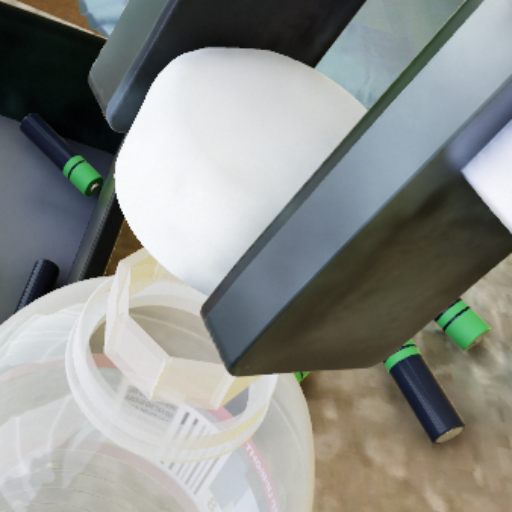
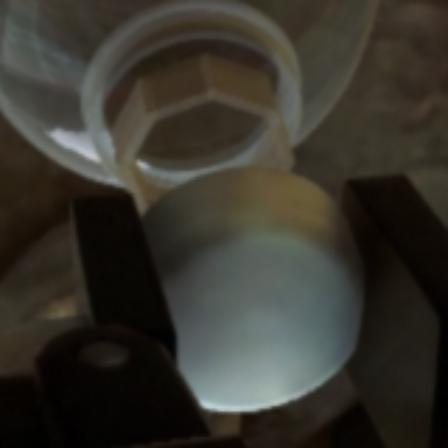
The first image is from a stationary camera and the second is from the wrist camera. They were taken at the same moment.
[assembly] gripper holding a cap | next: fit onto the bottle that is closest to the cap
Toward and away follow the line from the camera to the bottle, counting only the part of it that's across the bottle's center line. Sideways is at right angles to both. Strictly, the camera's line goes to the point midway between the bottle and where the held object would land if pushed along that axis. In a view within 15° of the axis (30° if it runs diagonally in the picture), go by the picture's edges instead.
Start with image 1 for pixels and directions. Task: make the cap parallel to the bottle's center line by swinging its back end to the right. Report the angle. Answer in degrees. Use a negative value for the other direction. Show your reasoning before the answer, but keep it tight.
Leading end at (238, 210)
10 mm back along its center line: (283, 137)
If it were straight, that would be at (271, 136)
The difference has a component of 12.0 px to the right
At about 10.75 px/mm, that's 12.0 / 10.75 = 1.1 mm
Its back end leans asin(1.1 / 10) = 6° that way, so its leading end points to the left
Answer: -6

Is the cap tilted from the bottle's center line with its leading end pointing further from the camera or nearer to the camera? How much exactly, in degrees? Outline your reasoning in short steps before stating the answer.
Leading end at (238, 210)
10 mm back along its center line: (283, 137)
If it were straight, that would be at (271, 136)
The difference has a component of 5.1 px further from the camera
At about 6.9 px/mm, that's 5.1 / 6.9 = 0.7 mm
Its back end leans asin(0.7 / 10) = 4° that way, so its leading end points nearer to the camera
Answer: Nearer, 4 degrees

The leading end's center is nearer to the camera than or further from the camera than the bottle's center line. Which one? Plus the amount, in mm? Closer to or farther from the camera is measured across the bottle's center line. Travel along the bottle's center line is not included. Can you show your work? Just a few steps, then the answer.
Image 1: leading end at (238, 210), bottle at (199, 302)
Image 2: leading end at (235, 268), bottle at (206, 165)
Let g be the gap along the axis, d the offset away from image 1's camera, and s the offset to the right in image 1
s ≈ -0.3 mm
In image 1 it looks 10.1 mm out along the axis: 0.65 g + 0.76 d = 10.1
In image 2 it looks 12.1 mm out along the axis: 0.62 g - 0.65 d - 0.44 s = 12.1
Solving: g = 17.5 mm, d = -1.7 mm
Answer: Nearer, 1.7 mm
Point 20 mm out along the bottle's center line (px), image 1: (253, 183)
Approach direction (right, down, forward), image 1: [-0.20, 0.54, 0.82]
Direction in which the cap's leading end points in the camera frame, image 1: [-0.32, 0.54, 0.78]
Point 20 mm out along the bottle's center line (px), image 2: (229, 273)
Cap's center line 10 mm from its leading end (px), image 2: (251, 319)
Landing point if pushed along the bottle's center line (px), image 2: (214, 174)
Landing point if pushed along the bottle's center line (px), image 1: (192, 311)

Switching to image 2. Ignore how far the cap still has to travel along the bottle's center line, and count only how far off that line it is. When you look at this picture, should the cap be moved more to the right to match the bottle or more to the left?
left

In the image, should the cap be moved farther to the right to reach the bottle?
No

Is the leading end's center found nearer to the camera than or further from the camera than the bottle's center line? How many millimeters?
Further, 1.6 mm

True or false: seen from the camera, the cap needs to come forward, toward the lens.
True
